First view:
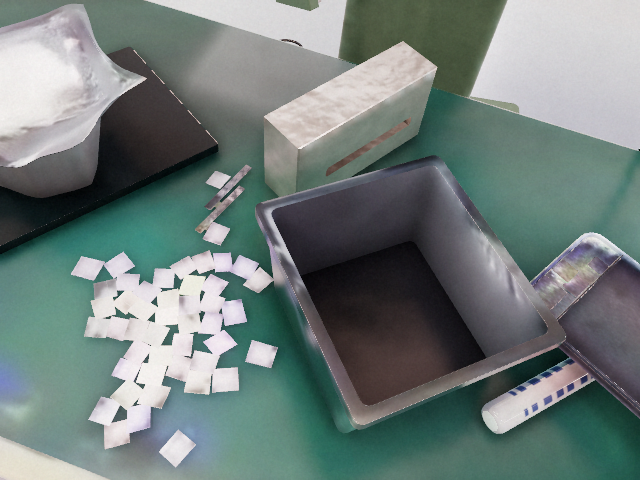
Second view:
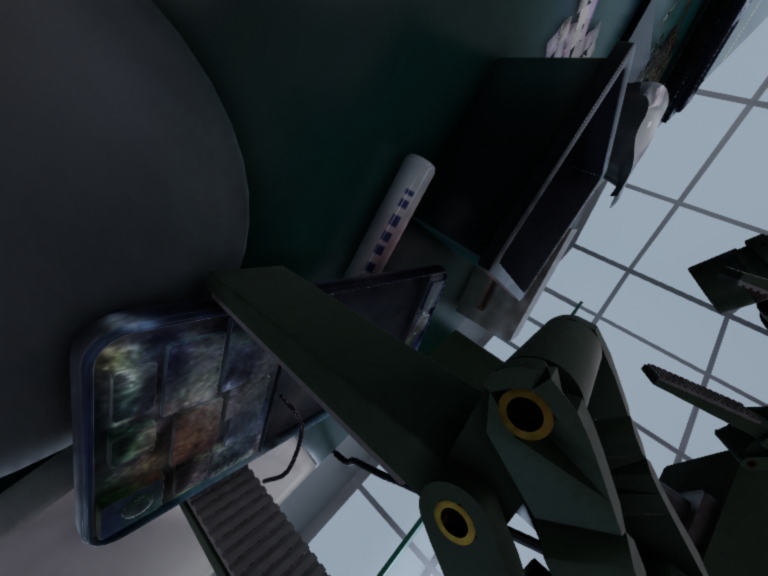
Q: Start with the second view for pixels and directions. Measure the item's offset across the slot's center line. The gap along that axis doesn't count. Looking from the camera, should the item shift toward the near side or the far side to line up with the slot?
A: Near side

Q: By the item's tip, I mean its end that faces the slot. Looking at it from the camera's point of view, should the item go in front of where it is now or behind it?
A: front

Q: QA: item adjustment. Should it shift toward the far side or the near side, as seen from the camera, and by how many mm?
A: Near side, 6.9 mm

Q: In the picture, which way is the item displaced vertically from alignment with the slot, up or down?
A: Down

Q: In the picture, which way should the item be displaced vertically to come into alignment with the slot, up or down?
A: Up
